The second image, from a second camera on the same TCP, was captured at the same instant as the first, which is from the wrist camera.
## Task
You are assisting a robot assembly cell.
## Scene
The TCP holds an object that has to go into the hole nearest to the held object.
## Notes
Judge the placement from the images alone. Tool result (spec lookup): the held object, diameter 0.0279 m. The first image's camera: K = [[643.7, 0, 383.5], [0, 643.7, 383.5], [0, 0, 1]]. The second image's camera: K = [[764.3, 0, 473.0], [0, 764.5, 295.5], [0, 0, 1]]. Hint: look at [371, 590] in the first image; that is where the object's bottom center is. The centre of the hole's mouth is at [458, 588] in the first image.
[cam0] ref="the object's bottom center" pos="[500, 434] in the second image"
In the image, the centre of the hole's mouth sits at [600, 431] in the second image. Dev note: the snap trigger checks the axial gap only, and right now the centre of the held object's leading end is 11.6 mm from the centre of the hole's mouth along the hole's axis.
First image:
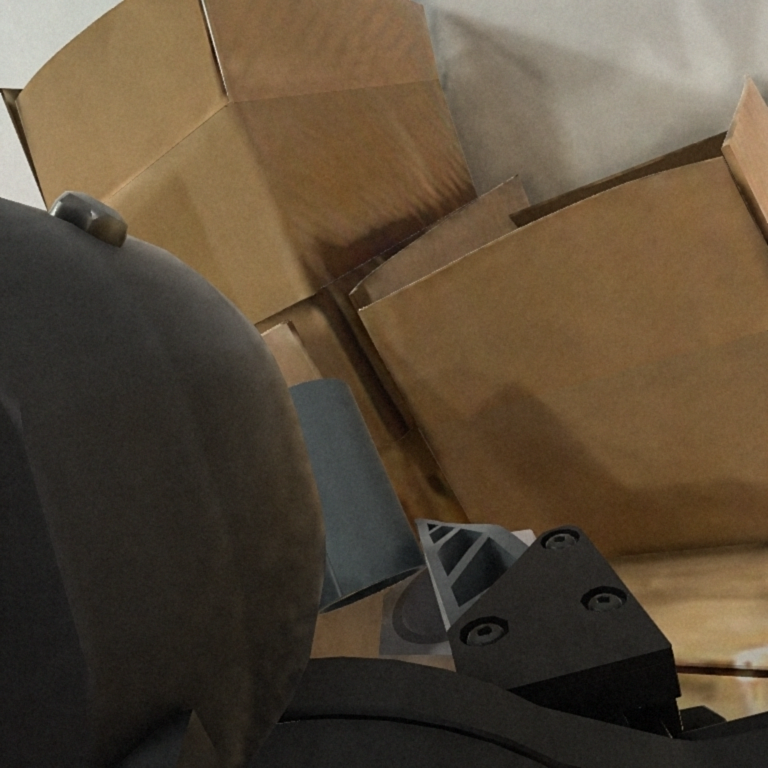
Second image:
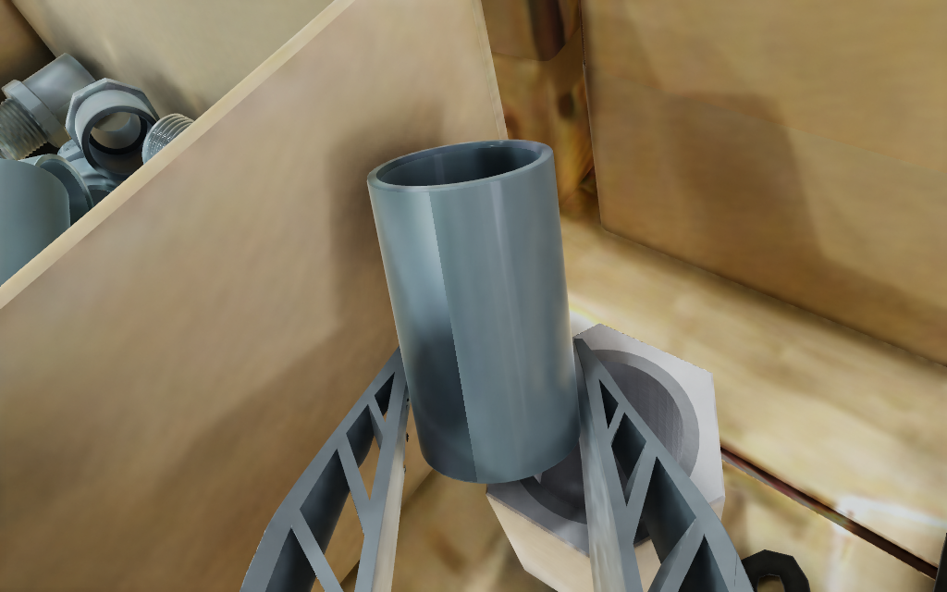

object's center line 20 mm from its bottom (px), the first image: [338, 509]
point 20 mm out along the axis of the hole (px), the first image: [419, 518]
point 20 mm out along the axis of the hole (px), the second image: [593, 380]
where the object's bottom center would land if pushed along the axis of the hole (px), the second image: [510, 460]
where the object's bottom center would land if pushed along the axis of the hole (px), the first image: [394, 631]
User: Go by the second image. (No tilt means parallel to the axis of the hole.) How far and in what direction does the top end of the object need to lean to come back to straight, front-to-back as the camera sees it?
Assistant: 31° toward the camera
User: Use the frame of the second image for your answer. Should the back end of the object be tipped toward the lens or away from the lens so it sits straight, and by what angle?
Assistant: Toward the lens, 31°
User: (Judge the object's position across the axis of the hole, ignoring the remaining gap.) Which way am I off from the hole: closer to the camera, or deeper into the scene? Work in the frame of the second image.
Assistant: Closer to the camera.
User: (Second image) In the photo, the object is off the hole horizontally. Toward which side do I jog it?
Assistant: The right side
